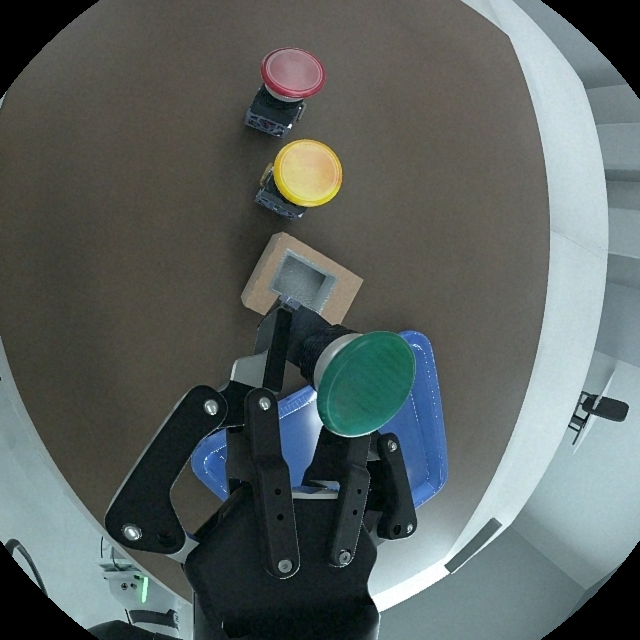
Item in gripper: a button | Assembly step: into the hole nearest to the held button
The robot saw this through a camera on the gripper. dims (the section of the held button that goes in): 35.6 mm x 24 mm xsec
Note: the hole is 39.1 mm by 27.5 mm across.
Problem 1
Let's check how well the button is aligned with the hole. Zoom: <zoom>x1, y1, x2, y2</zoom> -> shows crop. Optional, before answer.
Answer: <zoom>200, 220, 410, 430</zoom>
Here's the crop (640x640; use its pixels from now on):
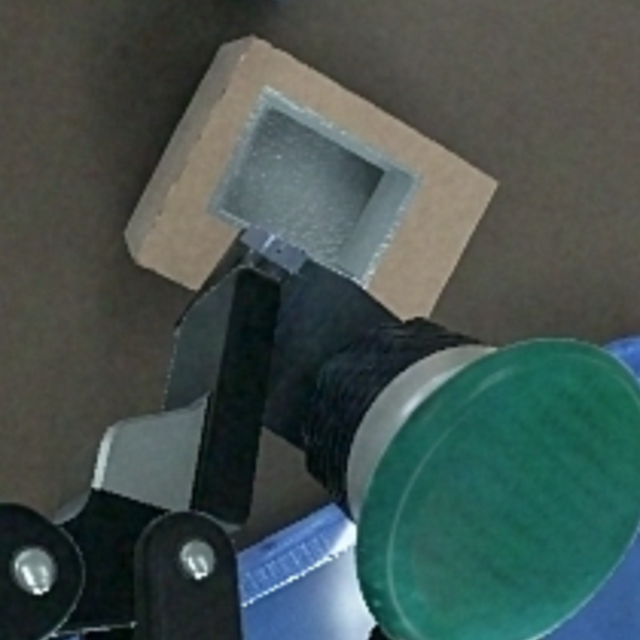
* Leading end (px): (277, 327)
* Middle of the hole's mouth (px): (316, 192)
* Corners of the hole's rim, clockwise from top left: (271, 96), (415, 178), (359, 283), (211, 208)
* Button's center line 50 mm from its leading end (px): (402, 429)
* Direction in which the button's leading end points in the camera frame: [-0.43, -0.25, 0.87]
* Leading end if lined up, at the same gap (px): (365, 212)
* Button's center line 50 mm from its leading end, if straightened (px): (371, 430)
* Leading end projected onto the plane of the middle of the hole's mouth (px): (242, 289)

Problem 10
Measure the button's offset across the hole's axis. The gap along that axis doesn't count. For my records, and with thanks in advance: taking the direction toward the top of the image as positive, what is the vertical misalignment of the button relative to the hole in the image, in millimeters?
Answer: -20.7 mm

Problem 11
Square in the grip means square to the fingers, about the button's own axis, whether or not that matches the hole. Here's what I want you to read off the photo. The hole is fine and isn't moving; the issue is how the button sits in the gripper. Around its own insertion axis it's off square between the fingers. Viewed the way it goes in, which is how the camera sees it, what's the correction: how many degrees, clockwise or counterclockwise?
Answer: 12 degrees counterclockwise

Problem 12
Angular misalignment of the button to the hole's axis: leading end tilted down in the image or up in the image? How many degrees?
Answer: Up, 1°

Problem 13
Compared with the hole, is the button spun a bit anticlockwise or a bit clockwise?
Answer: clockwise

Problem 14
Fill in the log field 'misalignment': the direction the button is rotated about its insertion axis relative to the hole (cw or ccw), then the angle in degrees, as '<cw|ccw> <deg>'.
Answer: cw 11

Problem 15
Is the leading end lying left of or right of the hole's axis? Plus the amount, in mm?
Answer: Left, 17.5 mm

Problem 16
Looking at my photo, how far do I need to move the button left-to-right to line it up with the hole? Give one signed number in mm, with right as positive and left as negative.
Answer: +17.5 mm
